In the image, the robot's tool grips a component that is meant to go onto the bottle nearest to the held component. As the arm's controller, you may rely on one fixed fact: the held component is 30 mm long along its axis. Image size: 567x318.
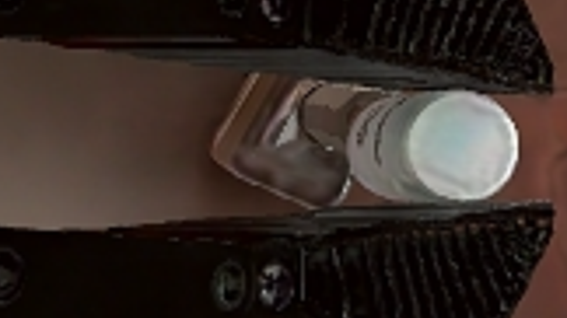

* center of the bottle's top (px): [373, 123]
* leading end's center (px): [402, 148]
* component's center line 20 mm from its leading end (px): [441, 147]
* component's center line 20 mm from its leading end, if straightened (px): [442, 159]
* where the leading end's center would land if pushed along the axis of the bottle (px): [356, 135]
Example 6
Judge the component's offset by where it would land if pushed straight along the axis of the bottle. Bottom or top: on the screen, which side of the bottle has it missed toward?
bottom
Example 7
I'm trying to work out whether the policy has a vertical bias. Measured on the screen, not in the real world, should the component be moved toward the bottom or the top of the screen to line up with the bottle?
Top
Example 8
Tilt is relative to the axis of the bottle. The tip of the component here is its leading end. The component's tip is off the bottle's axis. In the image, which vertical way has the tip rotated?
Down
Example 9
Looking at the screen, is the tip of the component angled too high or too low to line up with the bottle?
Too low
